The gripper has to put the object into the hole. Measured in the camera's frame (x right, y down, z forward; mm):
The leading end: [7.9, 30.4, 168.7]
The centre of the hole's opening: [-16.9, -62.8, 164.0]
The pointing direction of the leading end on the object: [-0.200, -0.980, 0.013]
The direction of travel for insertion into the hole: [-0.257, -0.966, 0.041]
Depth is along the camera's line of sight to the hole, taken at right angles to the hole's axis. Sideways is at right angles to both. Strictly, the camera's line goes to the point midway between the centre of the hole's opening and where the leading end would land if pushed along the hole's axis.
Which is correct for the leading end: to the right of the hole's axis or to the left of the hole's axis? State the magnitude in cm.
0.00 cm
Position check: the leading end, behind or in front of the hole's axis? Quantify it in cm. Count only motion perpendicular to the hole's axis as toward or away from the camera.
Behind, 0.87 cm
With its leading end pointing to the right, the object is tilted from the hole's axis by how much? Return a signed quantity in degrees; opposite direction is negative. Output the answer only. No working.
3
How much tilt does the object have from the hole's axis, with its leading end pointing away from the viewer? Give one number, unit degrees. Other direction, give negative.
-2
